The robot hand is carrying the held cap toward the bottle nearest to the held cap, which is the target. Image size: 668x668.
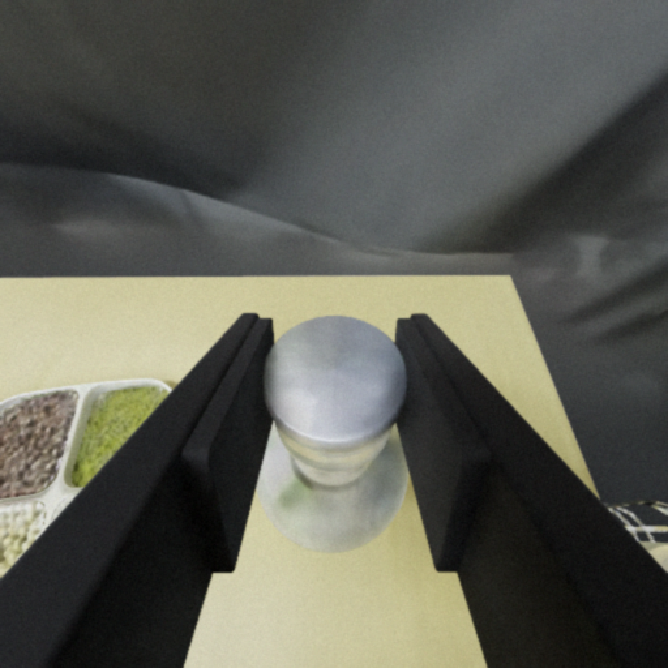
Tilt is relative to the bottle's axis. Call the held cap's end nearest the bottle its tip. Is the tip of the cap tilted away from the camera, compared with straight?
No
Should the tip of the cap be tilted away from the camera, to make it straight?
Yes
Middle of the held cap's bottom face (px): (334, 413)
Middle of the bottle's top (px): (334, 419)
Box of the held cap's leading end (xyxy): [276, 363, 392, 474]
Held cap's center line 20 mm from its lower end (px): (335, 375)
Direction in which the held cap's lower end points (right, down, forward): [-0.01, 0.58, 0.81]
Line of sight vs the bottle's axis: 16°
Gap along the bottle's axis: 5 mm
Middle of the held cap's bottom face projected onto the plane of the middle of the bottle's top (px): (333, 418)
